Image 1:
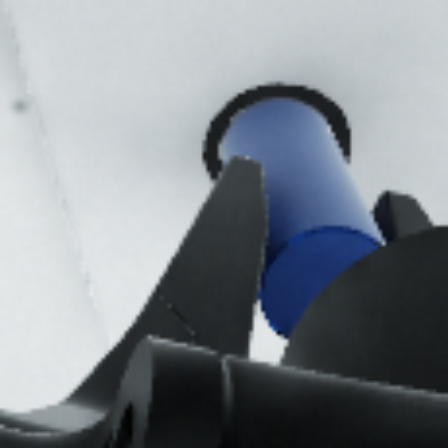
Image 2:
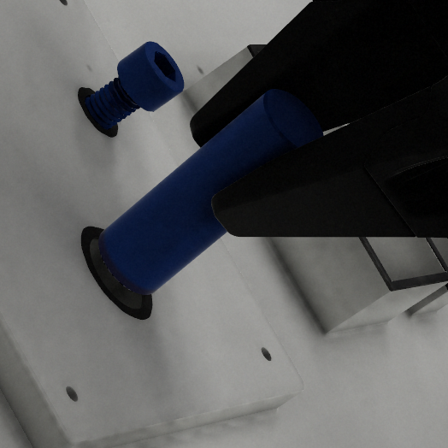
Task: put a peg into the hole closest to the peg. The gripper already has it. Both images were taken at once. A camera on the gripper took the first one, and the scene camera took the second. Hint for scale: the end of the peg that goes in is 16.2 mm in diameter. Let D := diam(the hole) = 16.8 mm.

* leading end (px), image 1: x=277, y=148
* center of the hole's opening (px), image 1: x=277, y=149
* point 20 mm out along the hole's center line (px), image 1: x=290, y=216
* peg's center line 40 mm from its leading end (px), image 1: x=317, y=255
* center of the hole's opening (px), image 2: x=117, y=272
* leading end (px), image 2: x=127, y=262
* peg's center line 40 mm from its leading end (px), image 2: x=260, y=149
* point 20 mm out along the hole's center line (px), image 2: x=192, y=221
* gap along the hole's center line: 4 mm
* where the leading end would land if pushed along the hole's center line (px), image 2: x=112, y=273
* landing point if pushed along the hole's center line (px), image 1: x=275, y=136
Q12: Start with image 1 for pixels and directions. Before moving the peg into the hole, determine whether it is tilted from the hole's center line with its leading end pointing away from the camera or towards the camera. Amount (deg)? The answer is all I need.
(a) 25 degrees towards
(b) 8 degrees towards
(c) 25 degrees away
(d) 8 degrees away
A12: d
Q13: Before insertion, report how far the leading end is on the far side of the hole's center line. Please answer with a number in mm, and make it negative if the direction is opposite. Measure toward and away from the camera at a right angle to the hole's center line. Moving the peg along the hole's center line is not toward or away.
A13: -2
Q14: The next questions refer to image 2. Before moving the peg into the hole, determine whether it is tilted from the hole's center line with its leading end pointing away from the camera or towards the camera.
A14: away
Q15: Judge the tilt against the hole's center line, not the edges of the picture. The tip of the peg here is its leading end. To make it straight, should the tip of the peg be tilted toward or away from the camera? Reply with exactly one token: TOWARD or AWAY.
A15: TOWARD
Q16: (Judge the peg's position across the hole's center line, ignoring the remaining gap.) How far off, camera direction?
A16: 2 mm too close to the camera.
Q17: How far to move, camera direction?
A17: 2 mm away from the camera.
